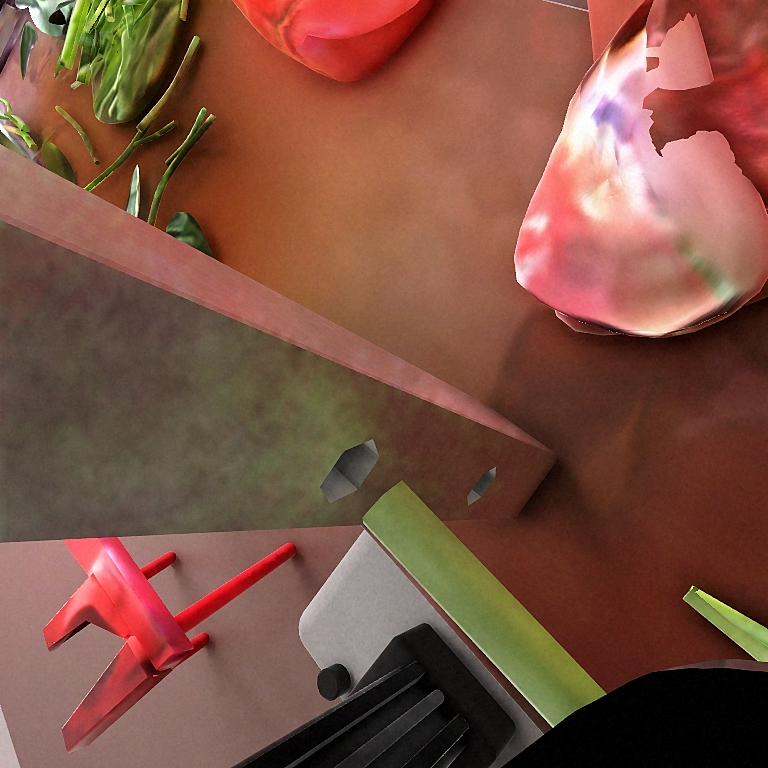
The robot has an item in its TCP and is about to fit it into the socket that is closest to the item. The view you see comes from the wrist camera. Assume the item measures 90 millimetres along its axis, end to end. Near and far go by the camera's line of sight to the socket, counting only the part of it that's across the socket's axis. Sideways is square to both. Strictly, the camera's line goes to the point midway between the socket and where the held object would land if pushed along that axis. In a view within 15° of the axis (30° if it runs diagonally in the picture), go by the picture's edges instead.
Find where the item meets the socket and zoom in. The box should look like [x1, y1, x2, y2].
[230, 340, 530, 640]
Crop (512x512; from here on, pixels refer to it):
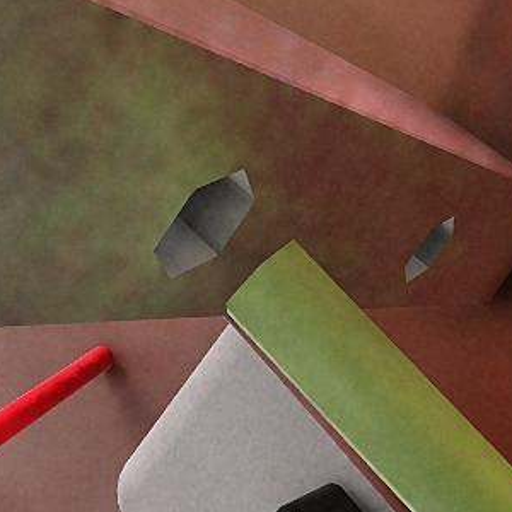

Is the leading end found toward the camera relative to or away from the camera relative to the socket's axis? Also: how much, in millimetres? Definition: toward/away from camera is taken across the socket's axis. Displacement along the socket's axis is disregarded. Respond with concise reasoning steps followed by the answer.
Leading end at (259, 275), socket at (207, 224)
Gap along the axis ≈ 6.1 mm
Pushed straight in, it lands at (207, 226)
Its miss has a component of 1.5 px away from the camera
Scale that way ≈ 5.76 px/mm
Offset = 1.5 / 5.76 = 0.3 mm
=> Away, 0.3 mm

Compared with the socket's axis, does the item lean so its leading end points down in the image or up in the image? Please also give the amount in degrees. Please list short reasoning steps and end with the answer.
Leading end at (259, 275)
10 mm back along its center line: (350, 377)
If it were straight, that would be at (355, 365)
The difference has a component of 11.5 px down in the image
At about 14.1 px/mm, that's 11.5 / 14.1 = 0.8 mm
Its back end leans asin(0.8 / 10) = 5° that way, so its leading end points up in the image
=> Up, 5°

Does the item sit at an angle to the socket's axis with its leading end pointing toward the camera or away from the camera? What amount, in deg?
Toward, 15°

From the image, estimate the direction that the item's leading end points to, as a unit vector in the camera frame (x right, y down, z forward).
[-0.67, -0.68, 0.29]

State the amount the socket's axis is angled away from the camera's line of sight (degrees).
63°

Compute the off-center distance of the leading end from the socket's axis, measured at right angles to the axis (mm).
0.3 mm
